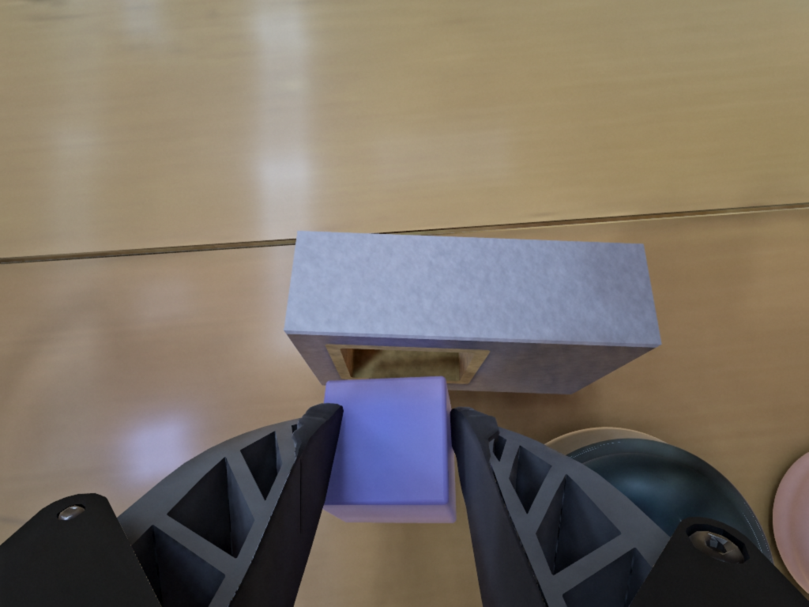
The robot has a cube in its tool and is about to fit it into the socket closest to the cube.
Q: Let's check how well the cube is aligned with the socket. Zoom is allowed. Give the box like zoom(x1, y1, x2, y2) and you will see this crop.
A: zoom(190, 290, 490, 590)
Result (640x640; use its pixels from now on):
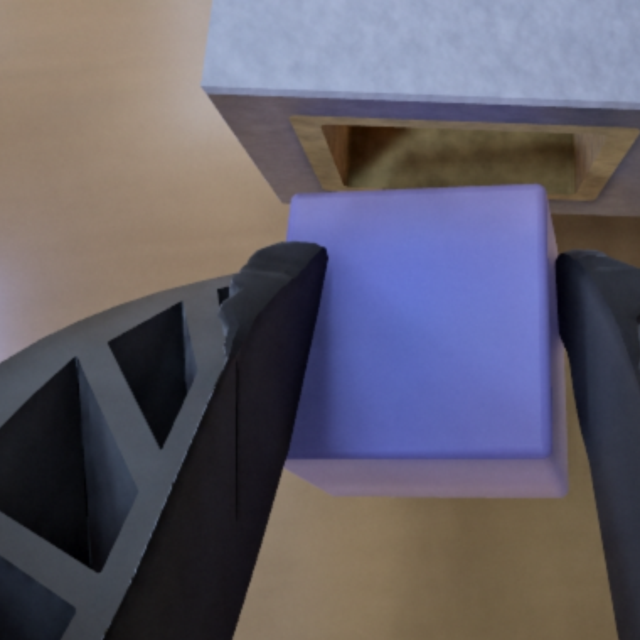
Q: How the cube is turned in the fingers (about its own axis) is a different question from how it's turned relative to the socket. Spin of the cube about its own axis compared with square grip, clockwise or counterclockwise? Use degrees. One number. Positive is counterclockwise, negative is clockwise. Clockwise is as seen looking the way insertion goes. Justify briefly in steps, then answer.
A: Across its leading end, its midline runs from (321, 234) to (554, 227)
Square in the fingers, that would run from (317, 227) to (554, 234)
So it's rolled about 10° counterclockwise
So: 10
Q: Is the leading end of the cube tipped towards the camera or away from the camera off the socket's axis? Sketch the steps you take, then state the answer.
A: If it were straight, the cube would be seen about 80° from end-on
It's seen about 69° from end-on
Its tail end leans 80 - 69 = 11° towards the camera, so its leading end points away from the camera
So: away
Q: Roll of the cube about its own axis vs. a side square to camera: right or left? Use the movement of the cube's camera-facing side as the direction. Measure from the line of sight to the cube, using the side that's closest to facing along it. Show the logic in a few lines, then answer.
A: Across its leading end, its midline runs from (321, 234) to (554, 227)
Square to the camera, that would run from (317, 226) to (553, 235)
So it's rolled about 11° left
So: left
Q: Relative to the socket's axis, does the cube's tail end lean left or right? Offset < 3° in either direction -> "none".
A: none
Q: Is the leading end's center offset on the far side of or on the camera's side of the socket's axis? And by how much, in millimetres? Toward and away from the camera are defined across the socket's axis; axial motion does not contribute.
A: far side, 5.5 mm
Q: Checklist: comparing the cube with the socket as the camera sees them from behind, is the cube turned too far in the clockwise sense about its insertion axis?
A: No
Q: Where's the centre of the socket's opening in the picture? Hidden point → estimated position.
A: (461, 163)
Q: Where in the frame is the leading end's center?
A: (436, 231)
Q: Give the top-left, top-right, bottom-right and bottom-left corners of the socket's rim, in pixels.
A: (319, 124), (609, 134), (574, 195), (344, 186)
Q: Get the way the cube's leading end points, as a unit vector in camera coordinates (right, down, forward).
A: [0.02, -0.84, 0.54]
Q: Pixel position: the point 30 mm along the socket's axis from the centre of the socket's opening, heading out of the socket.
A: (453, 426)
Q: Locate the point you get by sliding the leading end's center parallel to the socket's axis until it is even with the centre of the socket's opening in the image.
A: (438, 173)
